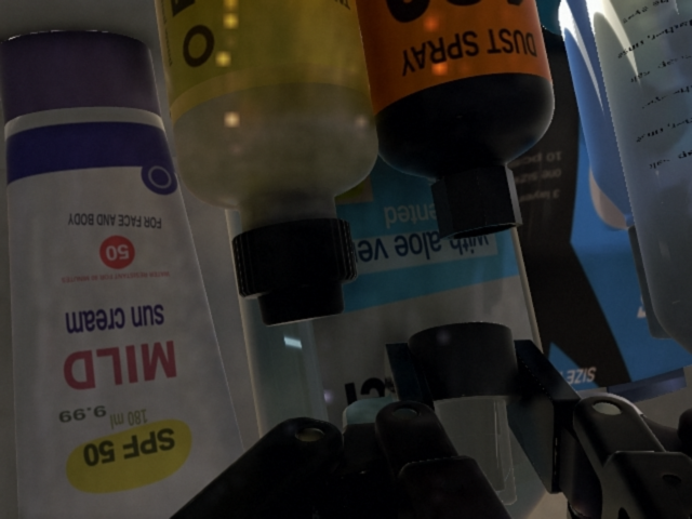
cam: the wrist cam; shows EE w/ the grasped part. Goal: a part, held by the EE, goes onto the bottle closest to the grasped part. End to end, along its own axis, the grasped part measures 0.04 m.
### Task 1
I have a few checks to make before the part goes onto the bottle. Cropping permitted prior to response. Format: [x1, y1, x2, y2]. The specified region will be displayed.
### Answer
[280, 149, 650, 519]
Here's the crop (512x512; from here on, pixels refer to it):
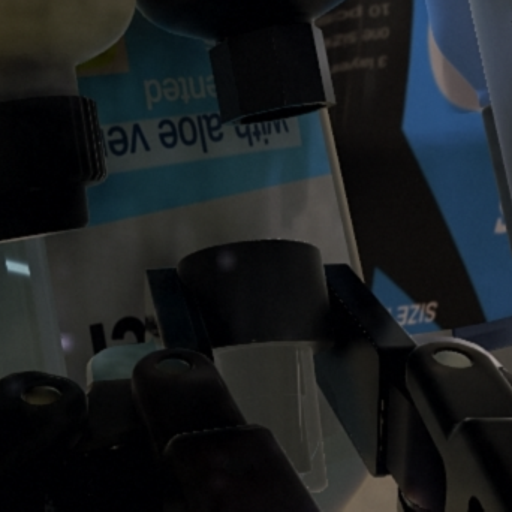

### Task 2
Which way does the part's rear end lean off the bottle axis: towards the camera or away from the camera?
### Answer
Towards

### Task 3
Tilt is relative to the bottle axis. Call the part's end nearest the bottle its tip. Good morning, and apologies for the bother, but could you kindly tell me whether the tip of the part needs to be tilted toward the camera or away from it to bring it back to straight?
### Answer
Toward

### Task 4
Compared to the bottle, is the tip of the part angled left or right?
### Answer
Right.

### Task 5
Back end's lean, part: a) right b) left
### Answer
b

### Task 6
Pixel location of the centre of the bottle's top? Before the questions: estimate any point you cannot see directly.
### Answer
x=278, y=114

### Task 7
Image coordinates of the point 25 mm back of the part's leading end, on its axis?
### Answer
x=265, y=399

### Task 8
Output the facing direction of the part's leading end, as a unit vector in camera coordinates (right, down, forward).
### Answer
[-0.06, -0.93, 0.36]

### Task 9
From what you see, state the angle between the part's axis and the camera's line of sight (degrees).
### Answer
76°

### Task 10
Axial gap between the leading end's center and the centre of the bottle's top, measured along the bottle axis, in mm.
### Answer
24.7 mm

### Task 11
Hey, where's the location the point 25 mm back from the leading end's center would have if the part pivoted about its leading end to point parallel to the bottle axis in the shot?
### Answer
x=273, y=396

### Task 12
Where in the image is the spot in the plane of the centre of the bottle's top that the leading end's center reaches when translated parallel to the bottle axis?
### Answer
x=223, y=124
